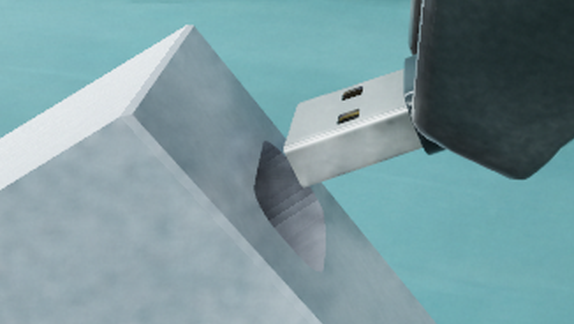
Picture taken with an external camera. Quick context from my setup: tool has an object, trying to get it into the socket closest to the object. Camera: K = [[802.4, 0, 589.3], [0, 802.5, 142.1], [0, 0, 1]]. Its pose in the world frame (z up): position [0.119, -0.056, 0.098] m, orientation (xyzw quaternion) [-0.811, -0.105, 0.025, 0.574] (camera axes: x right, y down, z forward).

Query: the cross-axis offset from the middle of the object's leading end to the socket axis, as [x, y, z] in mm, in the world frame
[4.0, -3.9, -2.5]
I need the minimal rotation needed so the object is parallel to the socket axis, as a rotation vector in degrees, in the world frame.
[3, -12, 5]
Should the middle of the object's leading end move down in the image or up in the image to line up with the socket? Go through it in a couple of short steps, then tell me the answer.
Leading end at (301, 143), socket at (293, 203)
Gap along the axis ≈ 2.9 mm
Pushed straight in, it lands at (276, 159)
Its miss has a component of 46.5 px up in the image
Scale that way ≈ 10.47 px/mm
Offset = 46.5 / 10.47 = 4.4 mm
Final answer: down
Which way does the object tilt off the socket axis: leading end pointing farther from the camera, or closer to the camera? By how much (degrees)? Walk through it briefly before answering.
If it were straight, the object would be seen about 77° from end-on
It's seen about 75° from end-on
Its rear end leans 77 - 75 = 2° closer to the camera, so its leading end points farther from the camera
Final answer: 2° farther
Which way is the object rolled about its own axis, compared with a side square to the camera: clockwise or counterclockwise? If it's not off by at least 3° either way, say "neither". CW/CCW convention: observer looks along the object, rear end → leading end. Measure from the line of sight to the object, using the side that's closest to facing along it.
counterclockwise
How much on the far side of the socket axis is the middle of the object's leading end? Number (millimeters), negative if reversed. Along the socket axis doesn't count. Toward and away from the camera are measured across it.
4.2
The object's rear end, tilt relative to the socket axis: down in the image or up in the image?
down
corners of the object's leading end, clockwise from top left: (298, 101), (316, 138), (303, 190), (282, 149)
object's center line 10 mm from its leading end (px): (397, 111)
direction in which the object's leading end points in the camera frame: [-0.94, 0.32, -0.07]
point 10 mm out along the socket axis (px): (383, 146)
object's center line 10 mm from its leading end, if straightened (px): (387, 89)
